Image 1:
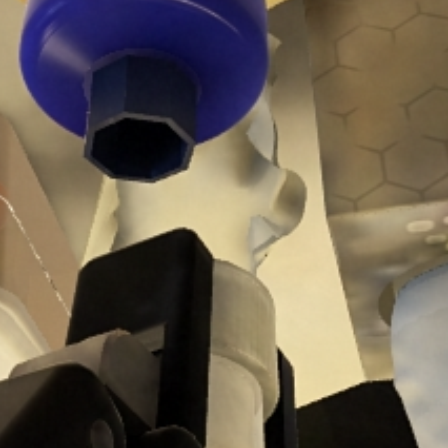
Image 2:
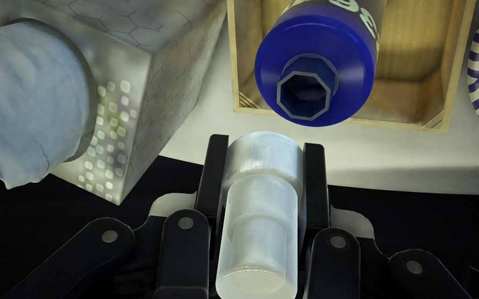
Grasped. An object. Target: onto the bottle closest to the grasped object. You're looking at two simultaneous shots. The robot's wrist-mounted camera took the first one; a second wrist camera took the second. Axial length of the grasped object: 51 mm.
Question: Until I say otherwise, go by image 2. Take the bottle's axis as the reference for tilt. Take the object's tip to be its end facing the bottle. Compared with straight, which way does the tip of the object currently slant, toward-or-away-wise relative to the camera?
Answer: Toward the camera
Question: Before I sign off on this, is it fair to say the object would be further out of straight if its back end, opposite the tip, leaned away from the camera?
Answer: Yes
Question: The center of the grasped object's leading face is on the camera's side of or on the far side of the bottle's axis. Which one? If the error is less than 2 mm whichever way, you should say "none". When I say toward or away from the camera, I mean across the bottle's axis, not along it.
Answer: far side
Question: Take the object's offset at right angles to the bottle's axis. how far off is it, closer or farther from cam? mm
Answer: farther, 10 mm
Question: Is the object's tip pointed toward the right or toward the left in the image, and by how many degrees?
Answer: Toward the left, 13°
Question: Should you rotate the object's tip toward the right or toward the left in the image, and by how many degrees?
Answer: Toward the right, 13°
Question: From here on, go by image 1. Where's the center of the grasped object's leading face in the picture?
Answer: (192, 313)
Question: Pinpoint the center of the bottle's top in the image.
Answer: (139, 150)
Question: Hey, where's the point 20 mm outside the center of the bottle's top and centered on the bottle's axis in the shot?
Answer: (134, 238)
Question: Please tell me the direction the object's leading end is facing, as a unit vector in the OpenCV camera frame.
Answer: [0.06, -0.67, 0.74]
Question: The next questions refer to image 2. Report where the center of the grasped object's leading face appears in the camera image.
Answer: (264, 162)
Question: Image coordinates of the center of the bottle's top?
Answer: (302, 96)
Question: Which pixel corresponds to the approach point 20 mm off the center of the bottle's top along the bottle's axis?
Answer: (292, 121)
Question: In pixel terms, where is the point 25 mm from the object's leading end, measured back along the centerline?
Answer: (261, 217)
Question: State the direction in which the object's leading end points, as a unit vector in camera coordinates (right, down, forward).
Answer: [0.09, -0.65, 0.75]
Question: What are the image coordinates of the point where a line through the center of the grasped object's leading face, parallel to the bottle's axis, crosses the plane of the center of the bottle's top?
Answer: (286, 113)
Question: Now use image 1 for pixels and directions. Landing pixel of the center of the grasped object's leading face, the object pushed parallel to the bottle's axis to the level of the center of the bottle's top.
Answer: (194, 150)
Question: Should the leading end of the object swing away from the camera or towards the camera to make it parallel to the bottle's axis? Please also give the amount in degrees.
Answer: 14° towards
